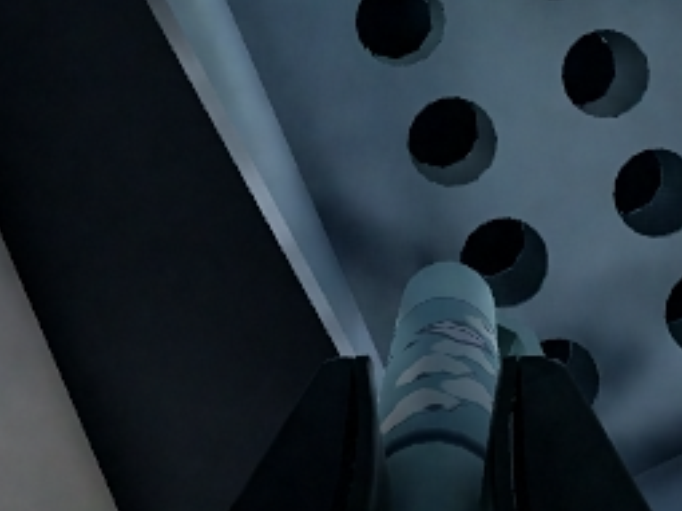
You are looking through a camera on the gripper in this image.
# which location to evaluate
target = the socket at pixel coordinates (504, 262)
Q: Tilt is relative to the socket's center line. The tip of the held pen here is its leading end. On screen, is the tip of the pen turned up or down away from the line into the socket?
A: down
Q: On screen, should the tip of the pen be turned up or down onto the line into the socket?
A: up
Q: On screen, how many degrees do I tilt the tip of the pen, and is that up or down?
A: 2°, up
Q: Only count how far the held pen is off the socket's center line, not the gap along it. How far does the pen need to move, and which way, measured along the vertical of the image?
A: 3.3 mm toward the top
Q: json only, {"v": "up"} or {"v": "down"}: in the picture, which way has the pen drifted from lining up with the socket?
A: {"v": "down"}
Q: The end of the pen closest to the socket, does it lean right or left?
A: It leans right.
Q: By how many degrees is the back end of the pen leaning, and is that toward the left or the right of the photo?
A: 5°, toward the left.
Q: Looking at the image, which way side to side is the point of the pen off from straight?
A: Right
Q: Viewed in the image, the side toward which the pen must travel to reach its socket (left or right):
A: Right
